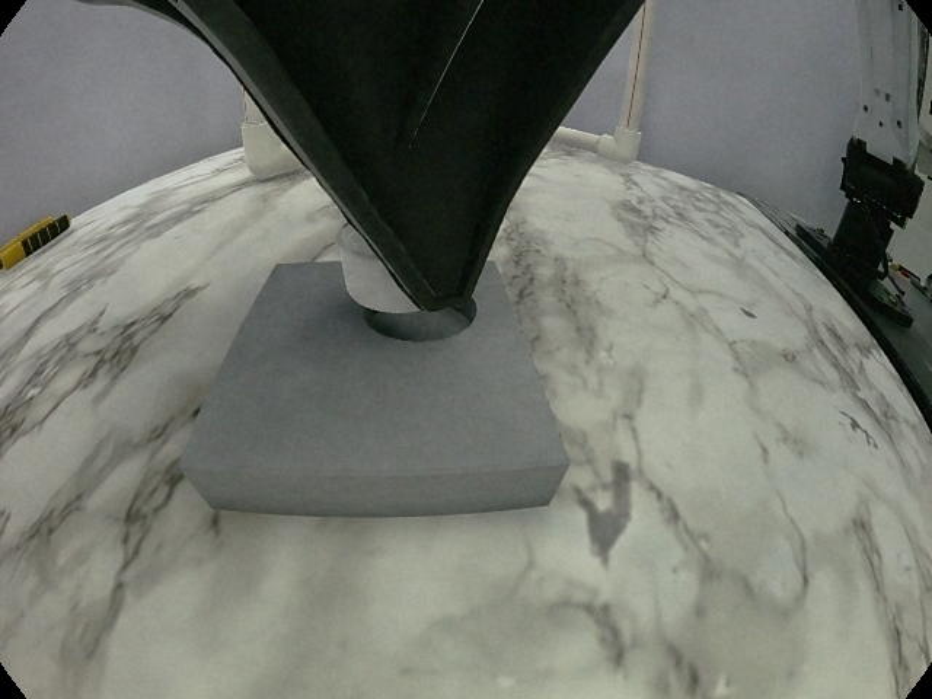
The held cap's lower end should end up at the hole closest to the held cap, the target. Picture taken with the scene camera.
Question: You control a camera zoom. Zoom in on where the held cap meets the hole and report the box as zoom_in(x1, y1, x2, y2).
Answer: zoom_in(290, 170, 520, 400)
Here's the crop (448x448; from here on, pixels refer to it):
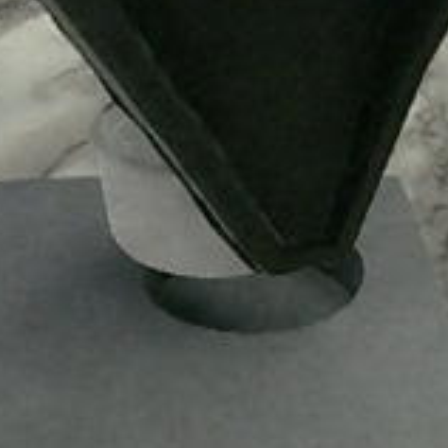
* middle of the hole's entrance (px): [251, 263]
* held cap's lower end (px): [223, 214]
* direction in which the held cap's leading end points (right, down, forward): [-0.03, 0.74, 0.67]
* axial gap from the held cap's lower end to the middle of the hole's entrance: 8.9 mm
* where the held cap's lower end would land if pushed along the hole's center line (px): [224, 270]
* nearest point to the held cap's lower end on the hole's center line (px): [252, 207]

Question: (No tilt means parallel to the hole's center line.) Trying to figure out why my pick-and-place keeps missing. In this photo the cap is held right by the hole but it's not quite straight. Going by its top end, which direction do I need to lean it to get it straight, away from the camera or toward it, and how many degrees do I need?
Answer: Away from the camera, 2°

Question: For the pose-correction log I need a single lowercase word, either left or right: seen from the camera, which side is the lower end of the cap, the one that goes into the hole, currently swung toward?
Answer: right

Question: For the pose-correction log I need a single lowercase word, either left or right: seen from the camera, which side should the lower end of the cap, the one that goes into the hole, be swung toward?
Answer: left

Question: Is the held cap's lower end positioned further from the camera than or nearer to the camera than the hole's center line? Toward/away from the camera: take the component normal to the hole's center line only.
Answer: nearer
